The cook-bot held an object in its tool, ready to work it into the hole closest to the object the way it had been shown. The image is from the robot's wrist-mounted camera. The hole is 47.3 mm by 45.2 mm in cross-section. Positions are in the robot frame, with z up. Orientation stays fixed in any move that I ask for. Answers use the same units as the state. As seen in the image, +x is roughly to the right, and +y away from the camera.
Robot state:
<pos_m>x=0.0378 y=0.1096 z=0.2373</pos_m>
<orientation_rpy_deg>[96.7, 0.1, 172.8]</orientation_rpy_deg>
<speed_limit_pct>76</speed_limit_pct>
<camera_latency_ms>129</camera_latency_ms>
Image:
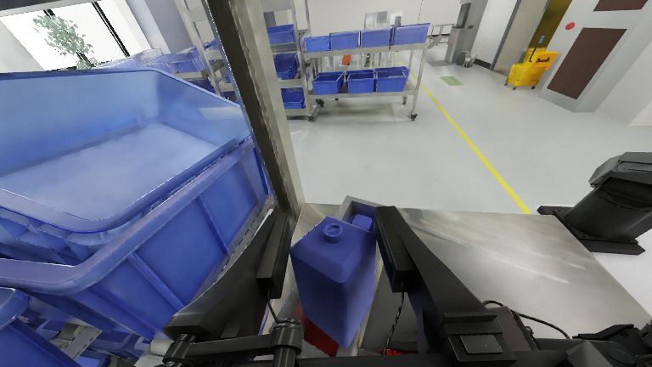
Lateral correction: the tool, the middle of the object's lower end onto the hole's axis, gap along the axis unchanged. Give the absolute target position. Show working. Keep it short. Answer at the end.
Now at x=0.0378 y=0.1096 z=0.2373
Move by x=-0.0144 y=0.0016 z=0.0000
x: 0.0378 - 0.0144 = 0.0234
y: 0.1096 + 0.0016 = 0.1112
z: 0.2373 + 0.0000 = 0.2373
Final answer: x=0.0234 y=0.1112 z=0.2373

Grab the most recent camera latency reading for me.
129 ms
